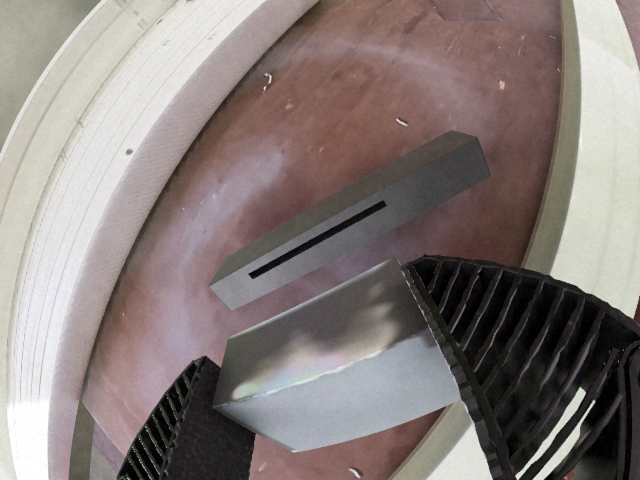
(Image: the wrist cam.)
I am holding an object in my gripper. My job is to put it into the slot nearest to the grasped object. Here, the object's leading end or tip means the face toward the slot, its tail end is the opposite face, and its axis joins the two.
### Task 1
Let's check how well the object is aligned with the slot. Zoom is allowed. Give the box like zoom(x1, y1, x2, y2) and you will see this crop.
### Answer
zoom(180, 110, 470, 400)
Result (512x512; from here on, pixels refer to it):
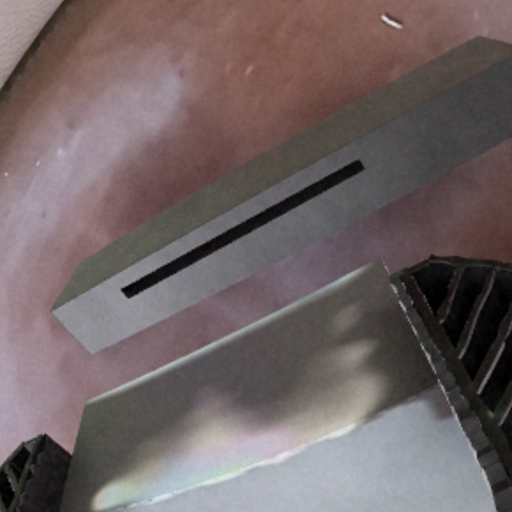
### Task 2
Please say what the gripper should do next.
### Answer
Tilt the object's tail end 3 degrees left, pivoting on its leading end. Move the object 5 mm towards the camera. Then slide it straight in.
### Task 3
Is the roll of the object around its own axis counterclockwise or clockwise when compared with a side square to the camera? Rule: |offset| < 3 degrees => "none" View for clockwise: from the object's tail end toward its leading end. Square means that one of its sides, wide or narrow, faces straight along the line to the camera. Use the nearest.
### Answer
counterclockwise
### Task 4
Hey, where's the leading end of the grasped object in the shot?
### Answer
(218, 344)
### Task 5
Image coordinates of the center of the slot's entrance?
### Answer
(233, 235)
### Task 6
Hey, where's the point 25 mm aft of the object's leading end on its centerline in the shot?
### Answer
(214, 476)
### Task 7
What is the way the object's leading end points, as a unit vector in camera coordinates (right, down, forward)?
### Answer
[-0.02, -0.46, 0.89]
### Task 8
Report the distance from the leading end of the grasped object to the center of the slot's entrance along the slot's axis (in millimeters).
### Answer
28 mm
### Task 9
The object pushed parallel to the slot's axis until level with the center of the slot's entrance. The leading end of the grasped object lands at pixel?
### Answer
(230, 257)
